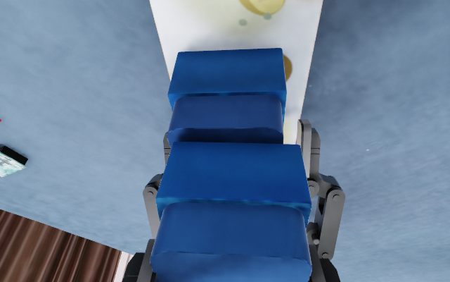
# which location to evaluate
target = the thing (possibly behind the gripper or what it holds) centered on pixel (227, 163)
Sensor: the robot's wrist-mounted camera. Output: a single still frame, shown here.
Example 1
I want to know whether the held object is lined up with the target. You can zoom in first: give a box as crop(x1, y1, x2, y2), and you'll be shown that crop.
crop(60, 12, 330, 282)
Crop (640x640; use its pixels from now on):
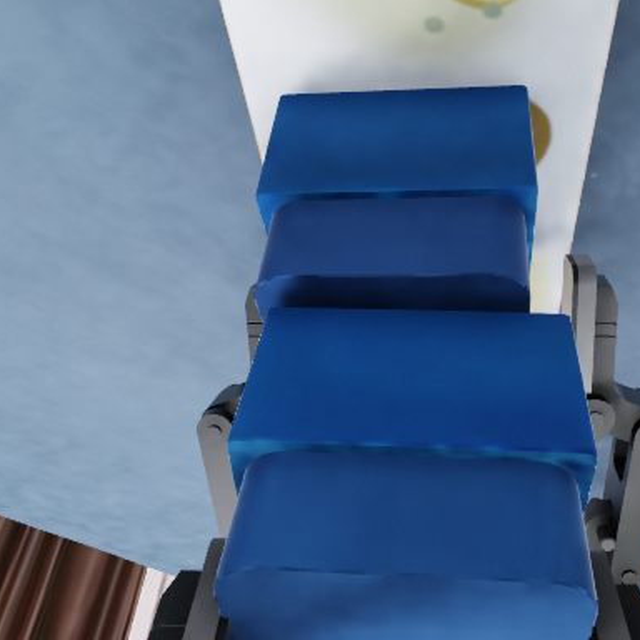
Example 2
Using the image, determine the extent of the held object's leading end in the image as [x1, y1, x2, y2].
[266, 305, 572, 507]
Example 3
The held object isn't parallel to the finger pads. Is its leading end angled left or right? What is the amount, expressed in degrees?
right, 2°
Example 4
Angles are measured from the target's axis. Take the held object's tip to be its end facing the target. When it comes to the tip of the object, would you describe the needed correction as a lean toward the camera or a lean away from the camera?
Toward
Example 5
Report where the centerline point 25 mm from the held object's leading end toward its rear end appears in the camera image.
(412, 505)
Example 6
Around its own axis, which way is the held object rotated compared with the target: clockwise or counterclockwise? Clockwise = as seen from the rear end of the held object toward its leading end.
clockwise
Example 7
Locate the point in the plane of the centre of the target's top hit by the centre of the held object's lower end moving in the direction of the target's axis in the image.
(418, 381)
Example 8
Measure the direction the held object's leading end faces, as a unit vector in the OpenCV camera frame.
[0.06, -0.61, 0.79]
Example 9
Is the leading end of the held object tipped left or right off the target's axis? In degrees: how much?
0°
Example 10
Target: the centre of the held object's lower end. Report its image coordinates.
(416, 417)
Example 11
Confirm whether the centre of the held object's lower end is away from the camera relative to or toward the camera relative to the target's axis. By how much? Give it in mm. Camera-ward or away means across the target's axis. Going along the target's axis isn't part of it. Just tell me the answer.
away, 9 mm
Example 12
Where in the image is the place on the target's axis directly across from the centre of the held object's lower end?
(395, 395)
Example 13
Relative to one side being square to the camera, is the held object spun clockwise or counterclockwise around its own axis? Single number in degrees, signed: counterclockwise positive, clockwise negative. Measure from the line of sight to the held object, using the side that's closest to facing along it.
2
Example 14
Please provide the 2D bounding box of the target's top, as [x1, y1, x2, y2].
[243, 273, 534, 423]
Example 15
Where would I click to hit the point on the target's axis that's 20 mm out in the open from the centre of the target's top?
(392, 434)
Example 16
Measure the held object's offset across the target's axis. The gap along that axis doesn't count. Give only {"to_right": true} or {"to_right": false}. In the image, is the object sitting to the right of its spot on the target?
{"to_right": true}
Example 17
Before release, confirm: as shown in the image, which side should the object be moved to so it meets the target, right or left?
Left
